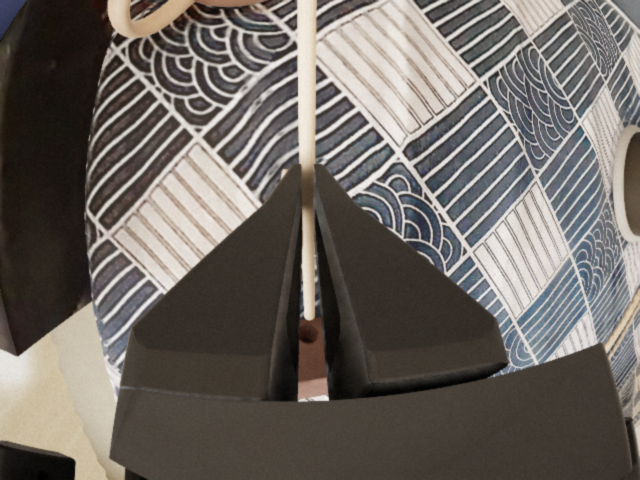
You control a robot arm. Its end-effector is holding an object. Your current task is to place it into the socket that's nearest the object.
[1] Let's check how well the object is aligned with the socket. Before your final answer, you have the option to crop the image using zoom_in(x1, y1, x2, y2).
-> zoom_in(250, 270, 350, 370)
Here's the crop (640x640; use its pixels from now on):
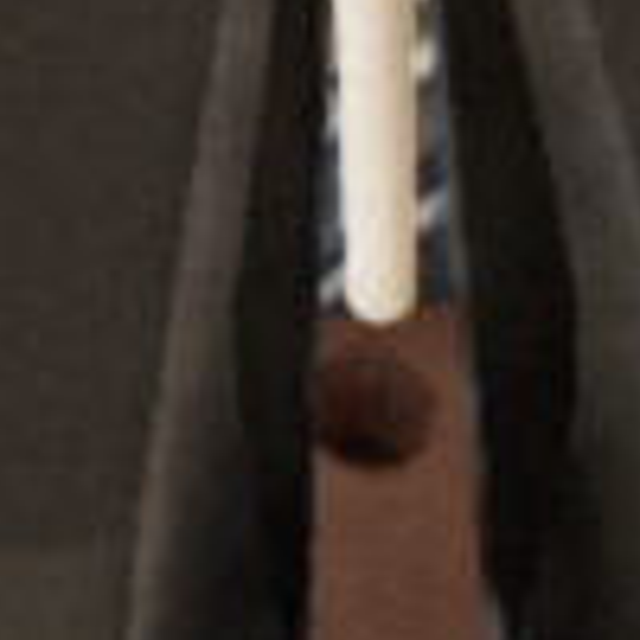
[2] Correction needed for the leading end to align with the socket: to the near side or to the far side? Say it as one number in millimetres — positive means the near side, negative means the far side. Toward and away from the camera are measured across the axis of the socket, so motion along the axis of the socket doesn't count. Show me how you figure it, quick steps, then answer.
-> Leading end at (381, 299), socket at (369, 408)
Gap along the axis ≈ 4.6 mm
Pushed straight in, it lands at (372, 333)
Its miss has a component of 74.0 px to the far side
Scale that way ≈ 10.49 px/mm
Offset = 74.0 / 10.49 = 7.1 mm
Answer: +7.1
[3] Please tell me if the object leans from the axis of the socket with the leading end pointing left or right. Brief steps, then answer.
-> Leading end at (381, 299)
20 mm back along its center line: (377, 126)
If it were straight, that would be at (422, 130)
The difference has a component of 44.3 px left
At about 14.48 px/mm, that's 44.3 / 14.48 = 3.1 mm
Its rear end leans asin(3.1 / 20) = 9° that way, so its leading end points right
Answer: right
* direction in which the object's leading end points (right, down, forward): [-0.01, 0.78, 0.62]
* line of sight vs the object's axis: 37°
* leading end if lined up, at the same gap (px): (377, 375)
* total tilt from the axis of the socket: 9°
